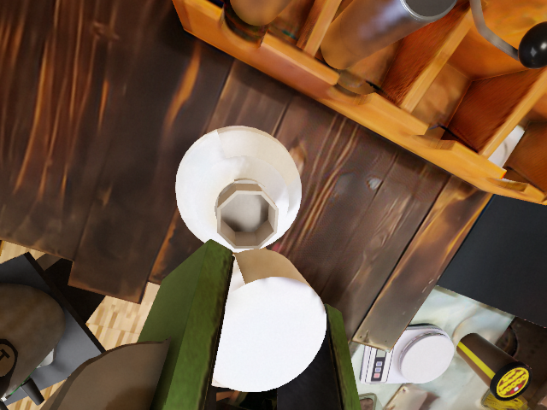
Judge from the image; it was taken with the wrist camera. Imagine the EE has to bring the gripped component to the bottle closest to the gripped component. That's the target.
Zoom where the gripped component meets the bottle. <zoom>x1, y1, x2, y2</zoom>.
<zoom>150, 150, 380, 380</zoom>
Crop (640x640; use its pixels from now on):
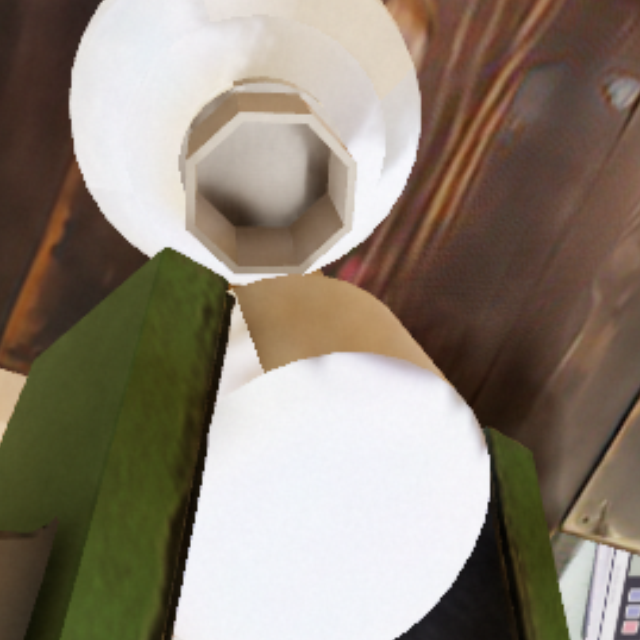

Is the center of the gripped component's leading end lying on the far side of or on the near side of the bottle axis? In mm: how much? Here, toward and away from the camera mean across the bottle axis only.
14.8 mm to the far side

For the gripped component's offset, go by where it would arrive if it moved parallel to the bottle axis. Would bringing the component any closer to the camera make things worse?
No

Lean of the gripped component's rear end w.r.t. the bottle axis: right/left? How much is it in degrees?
7° right

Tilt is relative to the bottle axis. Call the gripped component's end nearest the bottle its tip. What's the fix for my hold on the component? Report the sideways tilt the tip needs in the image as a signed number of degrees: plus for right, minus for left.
7°

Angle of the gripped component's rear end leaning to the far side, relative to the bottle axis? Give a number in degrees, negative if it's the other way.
-1

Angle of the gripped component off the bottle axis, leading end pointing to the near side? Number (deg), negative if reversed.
-1

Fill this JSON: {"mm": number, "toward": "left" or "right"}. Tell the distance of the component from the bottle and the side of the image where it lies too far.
{"mm": 3.8, "toward": "left"}

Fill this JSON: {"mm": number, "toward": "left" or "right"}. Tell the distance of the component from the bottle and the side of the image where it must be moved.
{"mm": 3.8, "toward": "right"}
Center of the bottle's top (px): x=271, y=196
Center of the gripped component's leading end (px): x=285, y=408
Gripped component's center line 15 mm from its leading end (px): x=318, y=494
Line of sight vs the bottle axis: 19°
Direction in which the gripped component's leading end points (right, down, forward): [-0.28, -0.22, 0.93]
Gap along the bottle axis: 31.4 mm
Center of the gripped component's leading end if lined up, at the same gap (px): x=295, y=286
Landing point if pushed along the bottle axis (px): x=265, y=289
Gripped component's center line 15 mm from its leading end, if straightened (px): x=300, y=502
